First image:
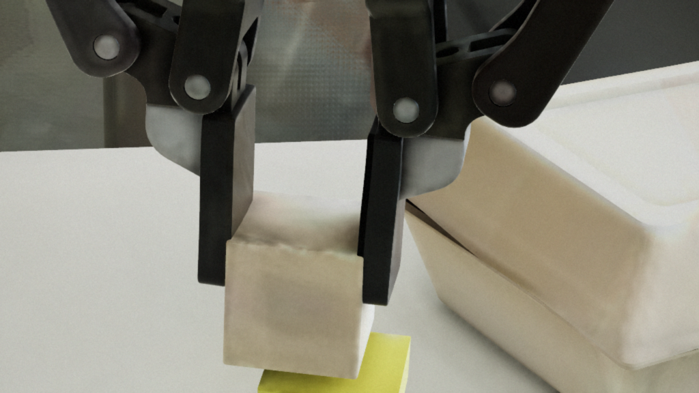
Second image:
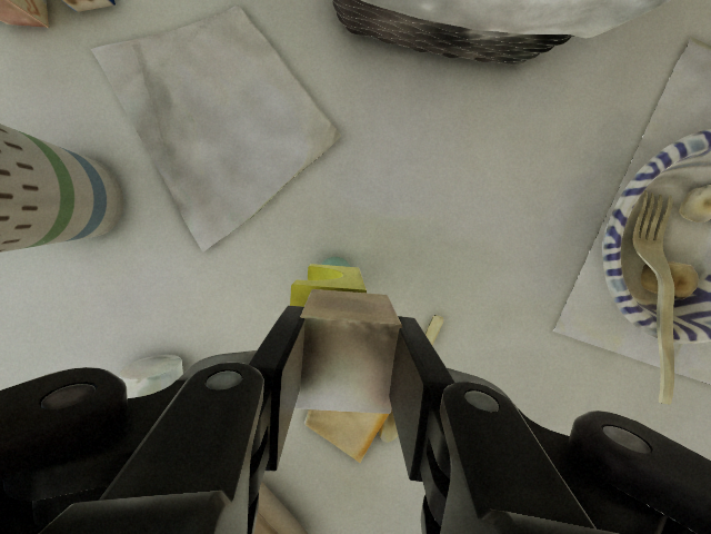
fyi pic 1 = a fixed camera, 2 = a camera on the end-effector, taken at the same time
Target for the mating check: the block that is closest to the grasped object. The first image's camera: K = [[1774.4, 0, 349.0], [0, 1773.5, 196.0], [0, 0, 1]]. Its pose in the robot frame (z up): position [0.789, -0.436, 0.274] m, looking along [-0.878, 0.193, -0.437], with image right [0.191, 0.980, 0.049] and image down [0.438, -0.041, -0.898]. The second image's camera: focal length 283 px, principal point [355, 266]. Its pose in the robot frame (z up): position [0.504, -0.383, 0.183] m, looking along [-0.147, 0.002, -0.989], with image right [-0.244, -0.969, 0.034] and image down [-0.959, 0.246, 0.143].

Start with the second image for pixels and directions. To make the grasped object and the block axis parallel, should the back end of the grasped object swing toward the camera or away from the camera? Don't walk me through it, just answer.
Toward

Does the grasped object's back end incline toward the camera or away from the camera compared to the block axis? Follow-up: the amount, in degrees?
3 deg away
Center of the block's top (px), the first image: [336, 361]
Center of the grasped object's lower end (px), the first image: [300, 342]
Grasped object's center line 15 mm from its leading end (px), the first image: [303, 279]
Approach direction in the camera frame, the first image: [-0.05, 0.90, 0.44]
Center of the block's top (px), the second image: [326, 323]
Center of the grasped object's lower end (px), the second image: [346, 327]
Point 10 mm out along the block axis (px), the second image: [324, 333]
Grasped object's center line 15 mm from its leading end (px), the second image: [347, 345]
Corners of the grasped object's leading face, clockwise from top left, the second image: [311, 288], [387, 294], [380, 363], [307, 359]
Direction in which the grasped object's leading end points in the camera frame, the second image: [-0.03, -0.20, 0.98]
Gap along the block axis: 4 mm
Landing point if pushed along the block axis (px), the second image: [346, 323]
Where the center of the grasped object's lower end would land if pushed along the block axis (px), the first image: [299, 358]
